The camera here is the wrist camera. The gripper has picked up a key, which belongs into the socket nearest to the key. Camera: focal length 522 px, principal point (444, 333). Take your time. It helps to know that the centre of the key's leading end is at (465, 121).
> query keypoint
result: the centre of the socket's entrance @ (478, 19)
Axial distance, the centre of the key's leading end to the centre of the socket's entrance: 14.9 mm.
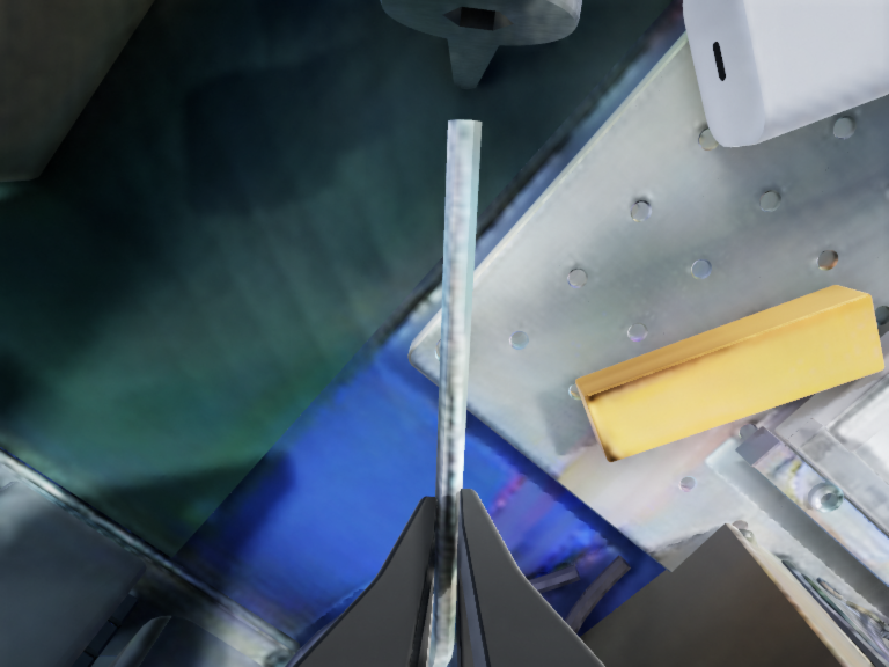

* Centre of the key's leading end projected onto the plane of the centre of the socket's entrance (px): (476, 20)
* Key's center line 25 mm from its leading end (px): (458, 269)
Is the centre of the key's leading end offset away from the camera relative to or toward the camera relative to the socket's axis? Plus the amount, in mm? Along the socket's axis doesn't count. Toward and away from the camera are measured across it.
0 mm
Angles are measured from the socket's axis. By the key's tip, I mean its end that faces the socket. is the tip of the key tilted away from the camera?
no
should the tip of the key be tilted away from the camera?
yes
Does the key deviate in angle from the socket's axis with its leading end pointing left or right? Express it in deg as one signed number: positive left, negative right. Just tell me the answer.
4
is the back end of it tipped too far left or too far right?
right
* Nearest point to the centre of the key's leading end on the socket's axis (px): (466, 120)
